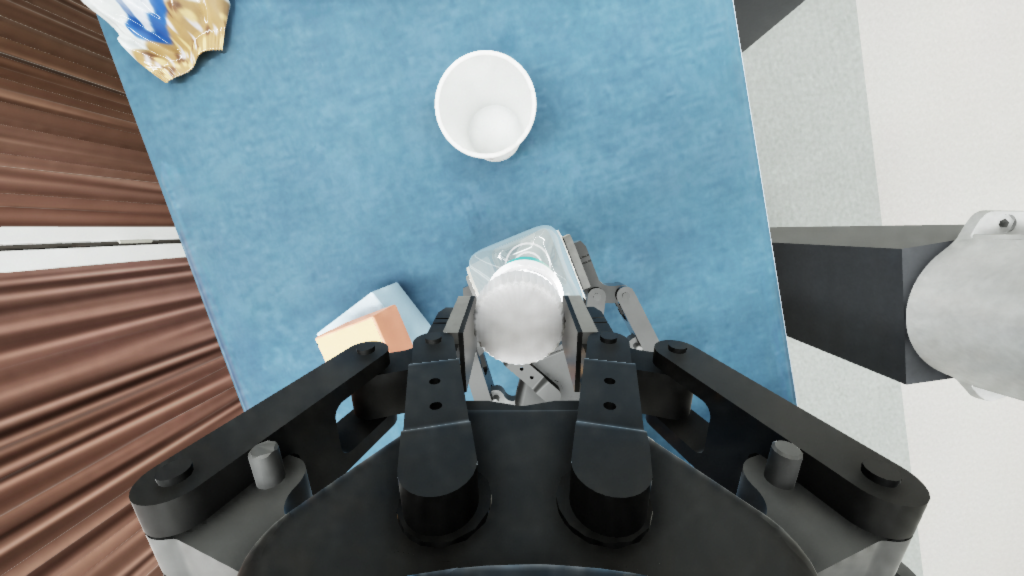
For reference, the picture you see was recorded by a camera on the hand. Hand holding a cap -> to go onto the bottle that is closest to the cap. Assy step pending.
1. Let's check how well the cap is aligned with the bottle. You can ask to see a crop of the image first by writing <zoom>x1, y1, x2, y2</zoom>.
<zoom>440, 230, 580, 370</zoom>
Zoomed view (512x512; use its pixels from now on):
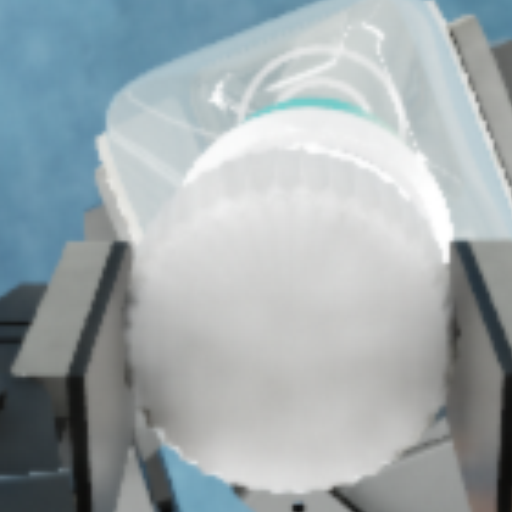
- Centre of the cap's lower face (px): [288, 297]
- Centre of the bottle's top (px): [306, 273]
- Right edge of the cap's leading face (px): [449, 297]
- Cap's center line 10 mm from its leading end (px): [288, 335]
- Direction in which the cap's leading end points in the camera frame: [0.02, -0.35, 0.94]
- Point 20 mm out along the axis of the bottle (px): [304, 309]
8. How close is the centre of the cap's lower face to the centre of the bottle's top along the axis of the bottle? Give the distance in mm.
Hard to tell from nearly end-on: roughly 0 to 10 mm. A look from the side would help.
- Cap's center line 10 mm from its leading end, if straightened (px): [286, 317]
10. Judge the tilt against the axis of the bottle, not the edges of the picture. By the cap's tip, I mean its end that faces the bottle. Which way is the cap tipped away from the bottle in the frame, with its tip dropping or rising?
rising
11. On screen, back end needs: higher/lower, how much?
Higher, 12°
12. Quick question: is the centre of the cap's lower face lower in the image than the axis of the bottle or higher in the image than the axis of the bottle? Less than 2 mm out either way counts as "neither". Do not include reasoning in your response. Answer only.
neither
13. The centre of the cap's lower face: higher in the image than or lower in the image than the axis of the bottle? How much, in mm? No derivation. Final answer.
2 mm lower
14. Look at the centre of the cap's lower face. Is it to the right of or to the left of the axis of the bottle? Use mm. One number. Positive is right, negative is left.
-2
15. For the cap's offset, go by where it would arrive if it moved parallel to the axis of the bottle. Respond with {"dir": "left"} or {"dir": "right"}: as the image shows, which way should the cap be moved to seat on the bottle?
{"dir": "right"}
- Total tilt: 12°
